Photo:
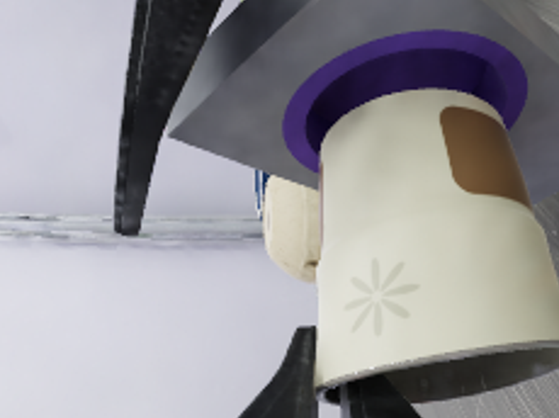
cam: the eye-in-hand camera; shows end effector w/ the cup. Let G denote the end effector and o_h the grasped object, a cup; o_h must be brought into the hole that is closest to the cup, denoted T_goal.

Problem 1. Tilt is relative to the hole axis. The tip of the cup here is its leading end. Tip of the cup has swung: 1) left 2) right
2
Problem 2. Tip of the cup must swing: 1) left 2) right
1
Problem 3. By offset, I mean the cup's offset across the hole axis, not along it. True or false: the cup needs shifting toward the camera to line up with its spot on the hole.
True
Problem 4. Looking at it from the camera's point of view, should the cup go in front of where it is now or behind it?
front
